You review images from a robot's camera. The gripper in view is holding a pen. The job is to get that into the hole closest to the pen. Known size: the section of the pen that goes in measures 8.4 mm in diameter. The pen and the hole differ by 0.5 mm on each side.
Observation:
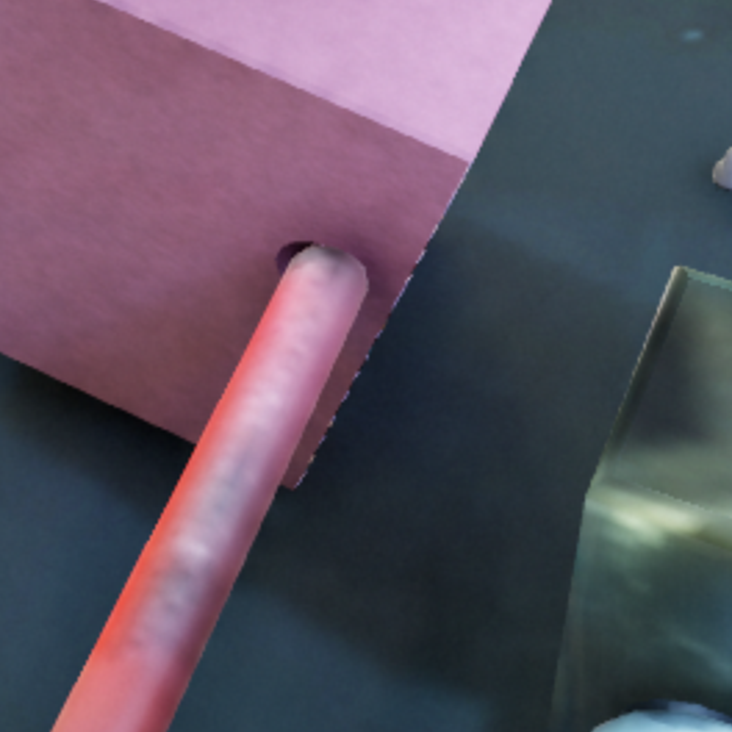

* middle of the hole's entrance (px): (320, 273)
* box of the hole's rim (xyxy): [275, 241, 365, 303]
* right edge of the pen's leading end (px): (371, 279)
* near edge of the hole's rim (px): (332, 248)
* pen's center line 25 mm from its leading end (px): (237, 466)
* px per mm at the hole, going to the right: 10.1
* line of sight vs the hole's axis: 56°
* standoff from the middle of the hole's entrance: 1.5 mm
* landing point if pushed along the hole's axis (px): (341, 251)
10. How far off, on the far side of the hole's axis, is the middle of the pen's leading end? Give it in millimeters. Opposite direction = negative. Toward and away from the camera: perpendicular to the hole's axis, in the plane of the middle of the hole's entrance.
-4.8
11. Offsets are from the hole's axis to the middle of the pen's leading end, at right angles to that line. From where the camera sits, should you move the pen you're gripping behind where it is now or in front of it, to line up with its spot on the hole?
Behind
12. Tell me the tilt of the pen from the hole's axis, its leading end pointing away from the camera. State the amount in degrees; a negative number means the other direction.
0
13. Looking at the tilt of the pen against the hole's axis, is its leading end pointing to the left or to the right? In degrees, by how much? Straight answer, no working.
1° left
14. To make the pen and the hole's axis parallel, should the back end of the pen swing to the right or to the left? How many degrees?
1° left
